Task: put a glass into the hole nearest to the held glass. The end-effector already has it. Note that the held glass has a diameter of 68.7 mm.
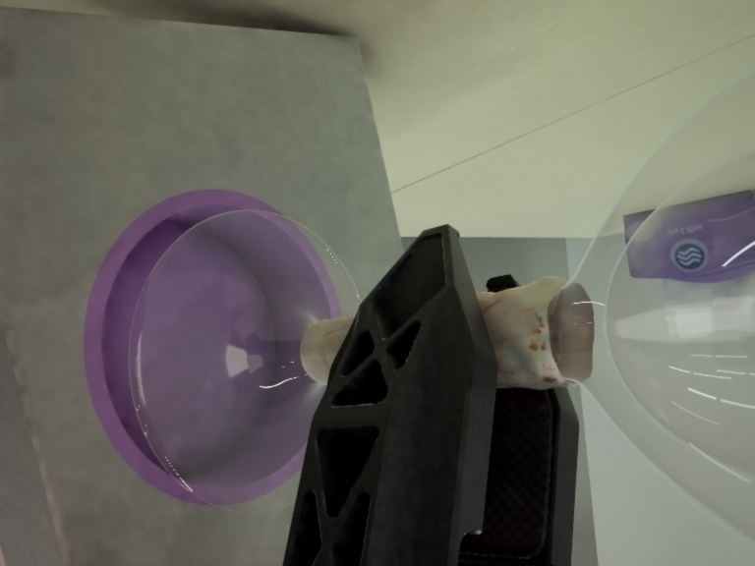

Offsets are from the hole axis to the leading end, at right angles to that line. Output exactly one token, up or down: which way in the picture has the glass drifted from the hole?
down
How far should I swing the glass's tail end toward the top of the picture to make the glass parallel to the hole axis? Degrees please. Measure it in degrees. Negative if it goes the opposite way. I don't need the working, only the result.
0
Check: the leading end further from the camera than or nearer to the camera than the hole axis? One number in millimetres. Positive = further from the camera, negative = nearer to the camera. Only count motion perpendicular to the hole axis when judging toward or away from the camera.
-7.4
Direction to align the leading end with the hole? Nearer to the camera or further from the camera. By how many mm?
Further, 7.4 mm
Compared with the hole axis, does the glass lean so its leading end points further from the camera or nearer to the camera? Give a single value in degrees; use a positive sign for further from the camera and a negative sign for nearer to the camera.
0
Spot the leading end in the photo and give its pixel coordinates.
(265, 357)
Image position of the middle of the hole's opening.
(234, 343)
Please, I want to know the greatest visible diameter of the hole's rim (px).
283 px
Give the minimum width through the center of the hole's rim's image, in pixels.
232 px
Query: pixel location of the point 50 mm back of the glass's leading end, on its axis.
(436, 343)
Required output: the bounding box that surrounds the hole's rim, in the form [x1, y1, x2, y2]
[101, 205, 334, 487]
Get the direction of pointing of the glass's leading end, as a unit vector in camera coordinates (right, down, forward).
[-0.74, 0.12, 0.67]
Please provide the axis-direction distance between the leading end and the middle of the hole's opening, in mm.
20.7 mm
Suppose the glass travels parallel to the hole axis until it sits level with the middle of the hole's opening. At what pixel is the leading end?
(212, 361)
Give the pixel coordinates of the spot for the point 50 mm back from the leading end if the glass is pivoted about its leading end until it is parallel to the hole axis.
(437, 345)
